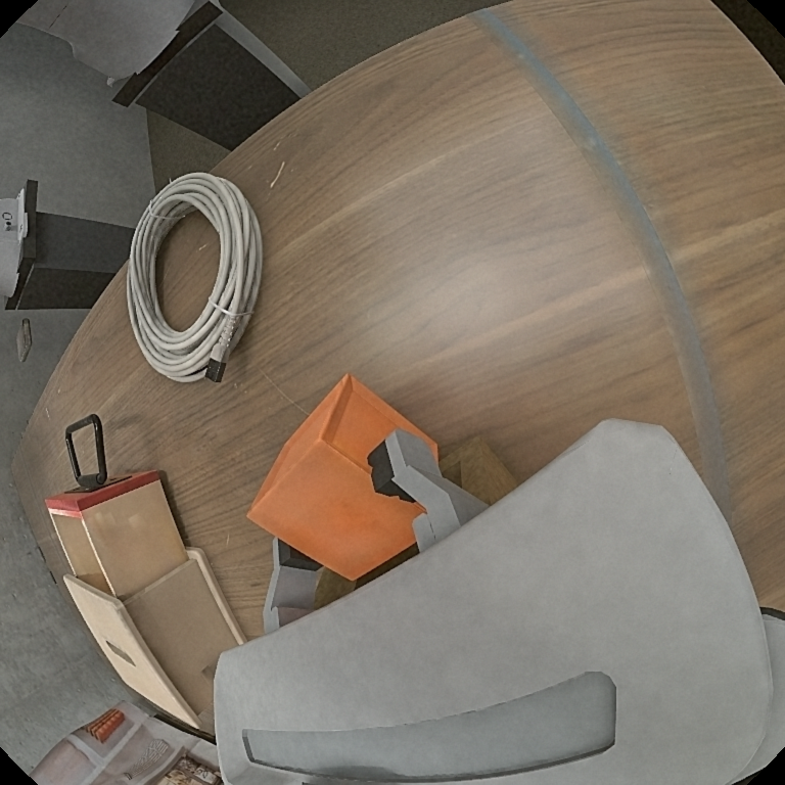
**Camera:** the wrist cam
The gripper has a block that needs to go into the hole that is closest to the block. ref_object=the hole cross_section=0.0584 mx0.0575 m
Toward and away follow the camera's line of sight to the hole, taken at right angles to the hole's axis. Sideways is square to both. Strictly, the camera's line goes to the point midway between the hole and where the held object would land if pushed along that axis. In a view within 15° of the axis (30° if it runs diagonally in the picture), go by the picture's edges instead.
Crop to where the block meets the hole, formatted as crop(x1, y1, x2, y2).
crop(230, 410, 510, 690)
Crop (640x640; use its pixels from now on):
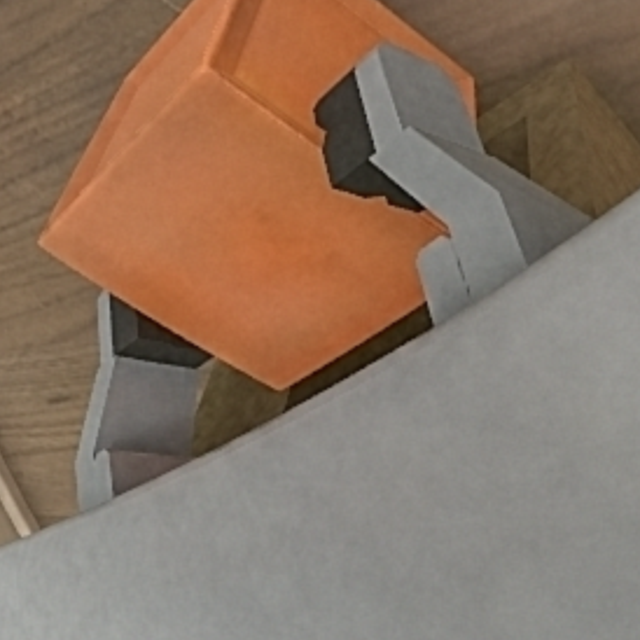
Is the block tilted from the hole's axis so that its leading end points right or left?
Right
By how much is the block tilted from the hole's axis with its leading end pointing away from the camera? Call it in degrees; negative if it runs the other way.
0.9
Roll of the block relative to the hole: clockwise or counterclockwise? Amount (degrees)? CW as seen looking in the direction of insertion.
Clockwise, 1.2°
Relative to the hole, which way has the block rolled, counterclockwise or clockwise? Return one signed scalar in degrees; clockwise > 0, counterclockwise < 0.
1.2
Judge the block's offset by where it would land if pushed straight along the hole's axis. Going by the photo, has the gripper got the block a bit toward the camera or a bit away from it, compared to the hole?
A bit toward the camera, 2.5 mm.
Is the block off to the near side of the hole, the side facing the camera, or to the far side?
near
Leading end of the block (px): [382, 233]
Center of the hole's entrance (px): [412, 263]
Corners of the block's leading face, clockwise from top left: [313, 211], [476, 77], [486, 265], [279, 394]
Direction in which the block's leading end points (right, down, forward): [0.75, 0.62, 0.24]
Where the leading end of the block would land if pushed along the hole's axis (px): [417, 266]
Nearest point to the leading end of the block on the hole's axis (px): [378, 230]
